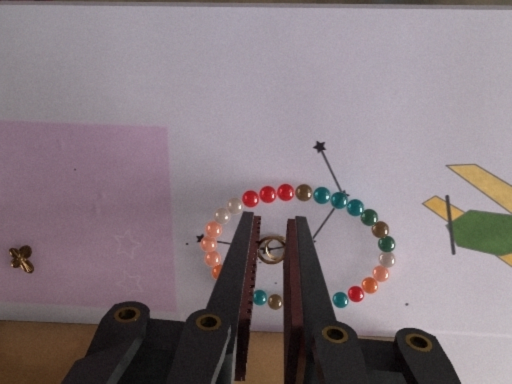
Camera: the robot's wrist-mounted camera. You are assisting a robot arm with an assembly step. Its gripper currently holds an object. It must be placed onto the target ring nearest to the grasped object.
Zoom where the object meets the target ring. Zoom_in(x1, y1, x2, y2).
zoom_in(220, 180, 320, 280)
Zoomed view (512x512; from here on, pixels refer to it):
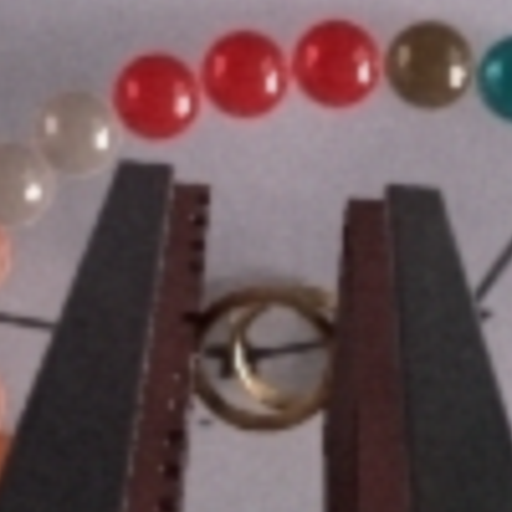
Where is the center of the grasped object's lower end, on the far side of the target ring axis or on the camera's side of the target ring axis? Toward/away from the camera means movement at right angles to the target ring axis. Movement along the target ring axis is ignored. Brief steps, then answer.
Leading end at (259, 354), target ring at (300, 359)
Gap along the axis ≈ 17.4 mm
Pushed straight on, it lands at (265, 260)
Its miss has a component of 97.0 px towards the camera
Scale that way ≈ 9.95 px/mm
Offset = 97.0 / 9.95 = 9.7 mm
=> camera's side
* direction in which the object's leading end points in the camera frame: [0.05, -0.30, 0.95]
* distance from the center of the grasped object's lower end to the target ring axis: 10.3 mm
